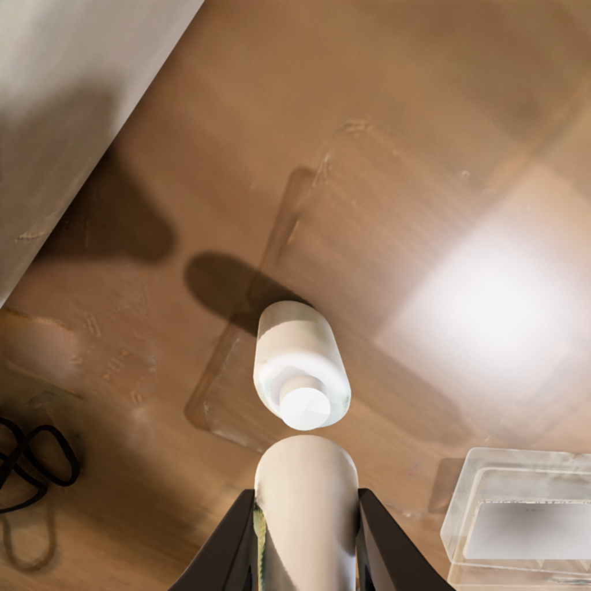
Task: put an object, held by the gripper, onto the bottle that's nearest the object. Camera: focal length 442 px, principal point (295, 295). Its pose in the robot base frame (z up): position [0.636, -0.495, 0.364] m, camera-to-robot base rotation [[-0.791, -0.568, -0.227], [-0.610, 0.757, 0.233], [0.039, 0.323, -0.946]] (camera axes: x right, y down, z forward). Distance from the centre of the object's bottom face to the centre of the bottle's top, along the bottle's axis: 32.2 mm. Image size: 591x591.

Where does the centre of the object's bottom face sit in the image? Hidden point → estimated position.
(306, 474)
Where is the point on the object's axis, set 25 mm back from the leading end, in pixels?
(305, 569)
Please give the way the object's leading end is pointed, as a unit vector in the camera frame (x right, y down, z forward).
[0.03, -0.33, 0.94]
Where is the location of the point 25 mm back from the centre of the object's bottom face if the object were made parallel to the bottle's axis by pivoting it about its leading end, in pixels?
(314, 568)
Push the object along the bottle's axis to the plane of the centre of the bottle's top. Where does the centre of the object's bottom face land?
(300, 401)
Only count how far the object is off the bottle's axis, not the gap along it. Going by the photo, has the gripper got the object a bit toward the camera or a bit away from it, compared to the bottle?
A bit toward the camera, 2.9 mm.
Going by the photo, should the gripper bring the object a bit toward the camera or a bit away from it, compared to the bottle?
A bit away from the camera, 2.9 mm.
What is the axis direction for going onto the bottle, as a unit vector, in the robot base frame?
[0.00, 0.00, -1.00]
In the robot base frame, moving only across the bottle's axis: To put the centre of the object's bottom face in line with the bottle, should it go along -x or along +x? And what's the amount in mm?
-x, 3.0 mm
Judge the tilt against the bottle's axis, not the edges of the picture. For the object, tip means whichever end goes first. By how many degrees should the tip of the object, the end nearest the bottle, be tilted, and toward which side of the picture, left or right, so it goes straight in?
4° to the left
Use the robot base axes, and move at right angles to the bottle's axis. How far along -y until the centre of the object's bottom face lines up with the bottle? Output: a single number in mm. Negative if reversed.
-1.2
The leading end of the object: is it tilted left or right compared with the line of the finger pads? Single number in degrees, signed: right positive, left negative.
1
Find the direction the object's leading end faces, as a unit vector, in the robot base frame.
[-0.05, -0.05, -1.00]
